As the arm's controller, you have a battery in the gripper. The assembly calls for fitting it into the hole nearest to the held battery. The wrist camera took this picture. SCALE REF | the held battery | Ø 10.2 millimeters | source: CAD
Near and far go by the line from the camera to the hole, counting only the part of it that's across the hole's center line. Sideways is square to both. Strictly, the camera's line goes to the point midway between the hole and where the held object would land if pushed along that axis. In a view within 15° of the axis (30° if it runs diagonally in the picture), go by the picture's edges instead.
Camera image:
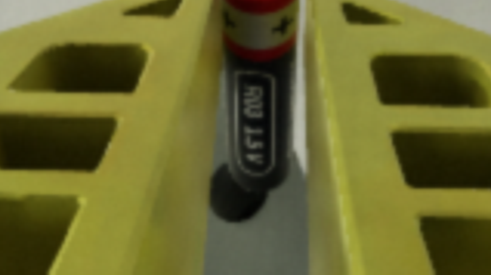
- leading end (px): x=260, y=163
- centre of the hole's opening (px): x=238, y=188
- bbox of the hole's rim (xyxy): [207, 157, 268, 222]
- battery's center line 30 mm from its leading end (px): x=259, y=39
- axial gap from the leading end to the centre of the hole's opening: 16 mm
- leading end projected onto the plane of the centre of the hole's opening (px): x=283, y=204
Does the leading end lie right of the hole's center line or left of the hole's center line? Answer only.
right
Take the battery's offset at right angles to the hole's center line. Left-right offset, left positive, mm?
-5 mm
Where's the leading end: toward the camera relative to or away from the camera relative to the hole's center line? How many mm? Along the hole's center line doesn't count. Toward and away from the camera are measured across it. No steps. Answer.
toward, 7 mm
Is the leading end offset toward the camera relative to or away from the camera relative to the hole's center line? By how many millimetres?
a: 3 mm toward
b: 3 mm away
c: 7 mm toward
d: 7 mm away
c
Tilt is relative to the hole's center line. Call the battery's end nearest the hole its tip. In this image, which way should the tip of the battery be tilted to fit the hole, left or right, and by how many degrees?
Right, 15 degrees
